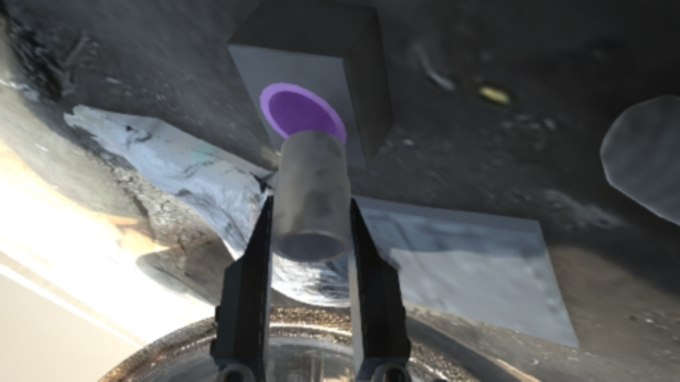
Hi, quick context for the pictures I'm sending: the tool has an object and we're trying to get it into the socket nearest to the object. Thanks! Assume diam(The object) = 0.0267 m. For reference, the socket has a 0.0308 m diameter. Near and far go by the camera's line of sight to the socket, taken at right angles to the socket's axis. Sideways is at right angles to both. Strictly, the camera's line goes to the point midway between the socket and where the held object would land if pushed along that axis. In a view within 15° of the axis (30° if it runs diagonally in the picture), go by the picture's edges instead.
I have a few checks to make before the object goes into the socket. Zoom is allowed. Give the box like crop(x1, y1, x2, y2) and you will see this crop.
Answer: crop(210, 30, 460, 280)
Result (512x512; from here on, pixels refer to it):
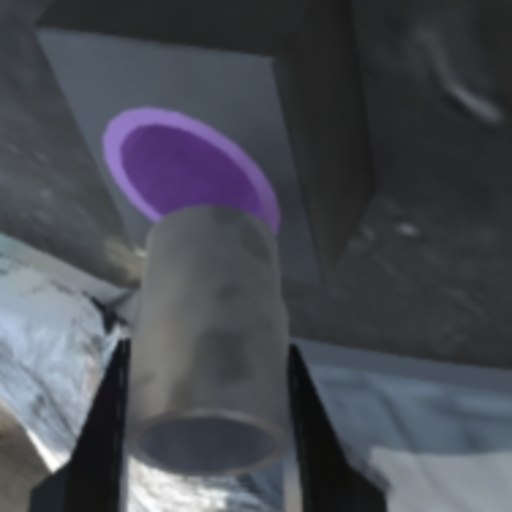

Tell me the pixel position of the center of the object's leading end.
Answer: (212, 245)

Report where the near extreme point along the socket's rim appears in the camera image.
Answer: (214, 144)

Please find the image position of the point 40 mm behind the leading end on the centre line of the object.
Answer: (207, 445)

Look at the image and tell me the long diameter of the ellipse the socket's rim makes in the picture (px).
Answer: 159 px

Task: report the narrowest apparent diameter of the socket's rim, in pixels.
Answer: 88 px

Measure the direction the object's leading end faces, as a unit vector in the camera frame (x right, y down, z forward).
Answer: [-0.01, -0.85, 0.52]

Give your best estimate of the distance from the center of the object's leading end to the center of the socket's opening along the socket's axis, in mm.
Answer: 13.0 mm

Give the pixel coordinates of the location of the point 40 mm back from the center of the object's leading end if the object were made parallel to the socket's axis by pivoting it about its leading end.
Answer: (102, 424)

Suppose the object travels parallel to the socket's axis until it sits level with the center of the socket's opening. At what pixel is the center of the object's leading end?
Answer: (242, 195)

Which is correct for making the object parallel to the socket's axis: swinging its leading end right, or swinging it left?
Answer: right

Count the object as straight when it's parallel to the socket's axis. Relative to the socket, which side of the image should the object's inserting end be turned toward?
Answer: Right

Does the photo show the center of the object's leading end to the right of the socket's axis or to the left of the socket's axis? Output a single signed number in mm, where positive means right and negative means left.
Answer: 9.5

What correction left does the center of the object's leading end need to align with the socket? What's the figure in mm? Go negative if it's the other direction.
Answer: 9.5

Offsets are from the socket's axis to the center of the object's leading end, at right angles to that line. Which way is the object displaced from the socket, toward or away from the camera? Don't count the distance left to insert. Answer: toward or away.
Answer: toward

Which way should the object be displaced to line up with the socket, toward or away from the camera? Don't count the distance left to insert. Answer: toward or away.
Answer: away

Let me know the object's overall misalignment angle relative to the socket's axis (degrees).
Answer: 25.4°
